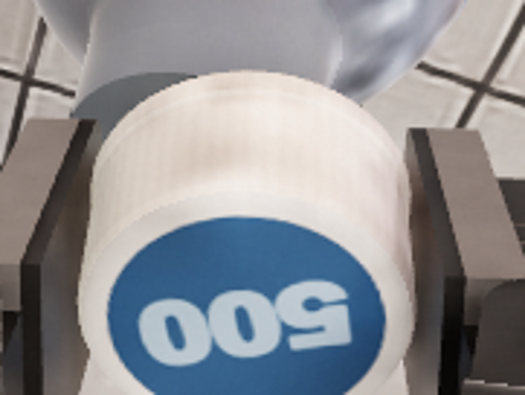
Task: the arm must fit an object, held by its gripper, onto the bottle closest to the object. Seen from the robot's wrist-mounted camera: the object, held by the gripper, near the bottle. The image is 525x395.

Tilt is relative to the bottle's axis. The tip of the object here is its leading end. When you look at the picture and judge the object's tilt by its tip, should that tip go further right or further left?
The tip should go further right.
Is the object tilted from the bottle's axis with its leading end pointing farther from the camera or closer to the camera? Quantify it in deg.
farther, 10 degrees
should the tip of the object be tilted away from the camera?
no
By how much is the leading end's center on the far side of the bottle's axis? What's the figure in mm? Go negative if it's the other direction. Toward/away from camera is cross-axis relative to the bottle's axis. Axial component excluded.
-3.2
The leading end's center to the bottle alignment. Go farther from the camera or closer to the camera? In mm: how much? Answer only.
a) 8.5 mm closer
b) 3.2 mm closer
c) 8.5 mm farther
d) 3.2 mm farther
d
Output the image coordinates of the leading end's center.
(250, 201)
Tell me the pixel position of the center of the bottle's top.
(183, 162)
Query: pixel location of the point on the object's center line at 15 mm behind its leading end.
(246, 307)
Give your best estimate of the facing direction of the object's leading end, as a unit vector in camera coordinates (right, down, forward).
[0.04, -0.56, 0.82]
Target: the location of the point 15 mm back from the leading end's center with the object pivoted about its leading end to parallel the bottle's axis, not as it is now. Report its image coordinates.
(226, 323)
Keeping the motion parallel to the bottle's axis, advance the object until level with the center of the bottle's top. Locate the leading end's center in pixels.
(258, 157)
